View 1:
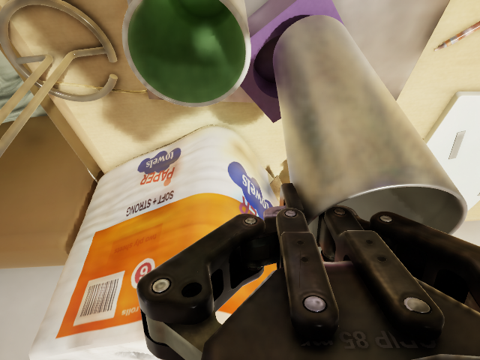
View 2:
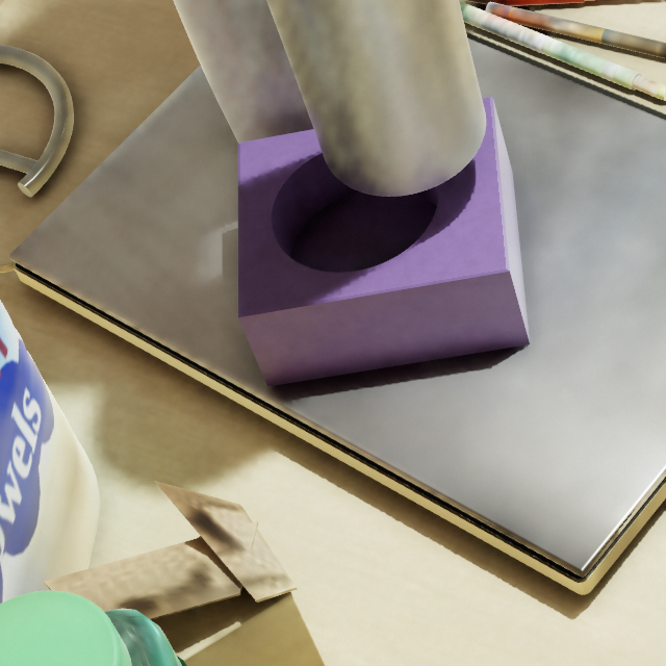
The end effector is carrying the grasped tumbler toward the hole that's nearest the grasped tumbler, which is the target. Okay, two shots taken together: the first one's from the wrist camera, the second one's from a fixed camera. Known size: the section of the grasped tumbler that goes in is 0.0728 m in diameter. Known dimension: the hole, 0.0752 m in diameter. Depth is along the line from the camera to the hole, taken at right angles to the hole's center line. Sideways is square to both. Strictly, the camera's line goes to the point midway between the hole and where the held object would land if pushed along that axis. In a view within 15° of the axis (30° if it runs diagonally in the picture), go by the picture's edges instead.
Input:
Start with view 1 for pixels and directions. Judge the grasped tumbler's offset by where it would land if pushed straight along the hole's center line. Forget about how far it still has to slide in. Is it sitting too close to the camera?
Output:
Yes
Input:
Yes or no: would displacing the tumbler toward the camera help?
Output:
No
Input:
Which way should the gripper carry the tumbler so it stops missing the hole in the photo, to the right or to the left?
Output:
It should carry it to the left.
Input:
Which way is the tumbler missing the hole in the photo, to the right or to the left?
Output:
It's missing it to the right.
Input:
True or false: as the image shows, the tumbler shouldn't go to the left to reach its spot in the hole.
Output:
False
